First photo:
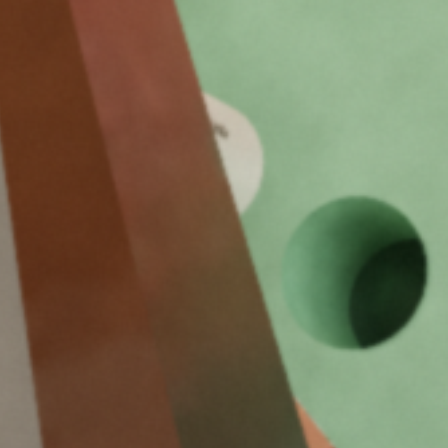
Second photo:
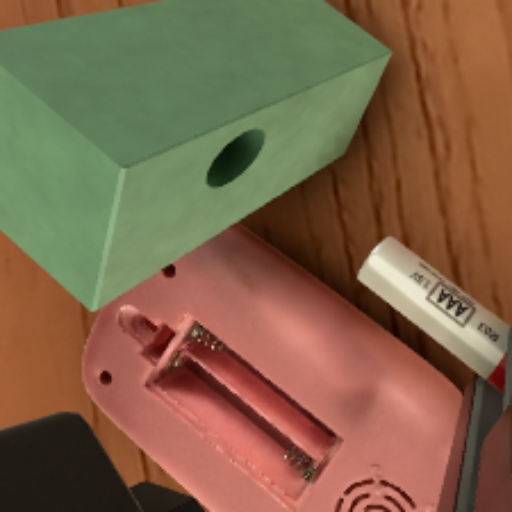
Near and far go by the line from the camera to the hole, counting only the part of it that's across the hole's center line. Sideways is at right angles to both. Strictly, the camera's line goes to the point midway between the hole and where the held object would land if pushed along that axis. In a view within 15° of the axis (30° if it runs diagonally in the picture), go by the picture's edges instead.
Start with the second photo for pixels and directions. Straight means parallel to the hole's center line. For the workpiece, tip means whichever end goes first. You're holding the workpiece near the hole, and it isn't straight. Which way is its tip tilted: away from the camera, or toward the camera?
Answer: away
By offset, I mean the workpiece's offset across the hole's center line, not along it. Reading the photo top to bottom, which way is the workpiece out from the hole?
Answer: Toward the top
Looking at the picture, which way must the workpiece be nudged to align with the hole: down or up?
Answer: Down
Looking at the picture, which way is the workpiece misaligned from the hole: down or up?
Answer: Up
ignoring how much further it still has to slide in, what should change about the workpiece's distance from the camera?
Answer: make it closer
